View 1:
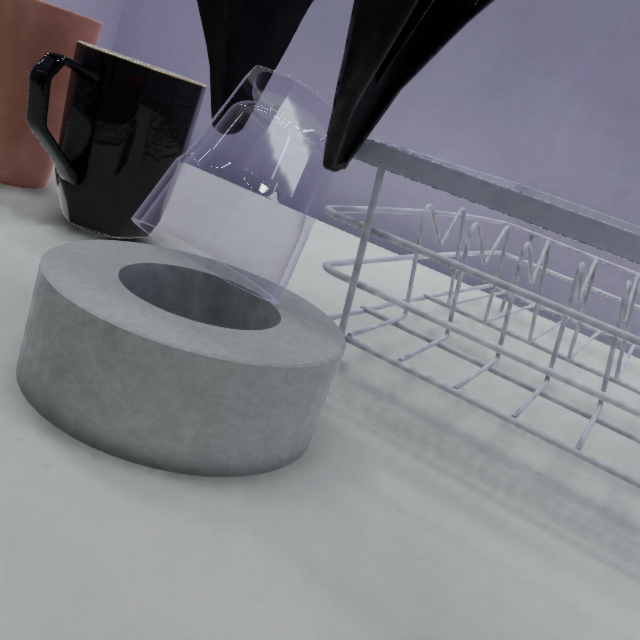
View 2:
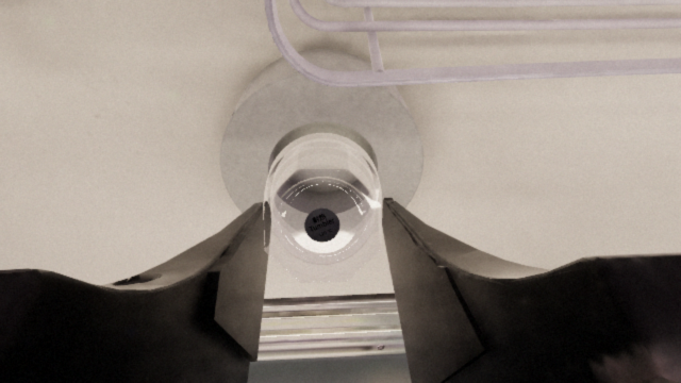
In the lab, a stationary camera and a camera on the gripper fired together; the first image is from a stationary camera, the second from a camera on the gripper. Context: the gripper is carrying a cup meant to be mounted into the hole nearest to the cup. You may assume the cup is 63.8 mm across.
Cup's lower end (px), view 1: (206, 262)
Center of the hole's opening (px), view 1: (202, 294)
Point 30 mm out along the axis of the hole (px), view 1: (223, 221)
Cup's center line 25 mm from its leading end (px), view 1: (238, 206)
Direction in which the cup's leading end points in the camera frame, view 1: [-0.48, 0.87, -0.09]
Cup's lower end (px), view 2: (323, 189)
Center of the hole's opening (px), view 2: (323, 172)
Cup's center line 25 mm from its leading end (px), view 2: (323, 199)
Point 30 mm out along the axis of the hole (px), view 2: (324, 203)
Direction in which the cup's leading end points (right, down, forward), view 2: [-0.04, -0.20, 0.98]
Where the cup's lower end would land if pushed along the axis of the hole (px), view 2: (323, 176)
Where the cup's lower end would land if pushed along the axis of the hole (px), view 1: (197, 294)
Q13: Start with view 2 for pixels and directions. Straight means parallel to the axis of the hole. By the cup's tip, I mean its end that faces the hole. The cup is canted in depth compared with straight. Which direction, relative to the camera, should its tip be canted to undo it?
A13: Toward the camera
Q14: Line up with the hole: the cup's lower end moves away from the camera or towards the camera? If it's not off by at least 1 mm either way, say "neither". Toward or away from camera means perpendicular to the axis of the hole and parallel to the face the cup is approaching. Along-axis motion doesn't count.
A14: Towards
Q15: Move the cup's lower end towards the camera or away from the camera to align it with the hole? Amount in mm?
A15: 3.0 mm towards
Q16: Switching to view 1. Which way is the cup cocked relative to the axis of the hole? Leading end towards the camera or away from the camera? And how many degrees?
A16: 19.6° towards
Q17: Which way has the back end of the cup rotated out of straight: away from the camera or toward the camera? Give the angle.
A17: Away from the camera, 19.6°
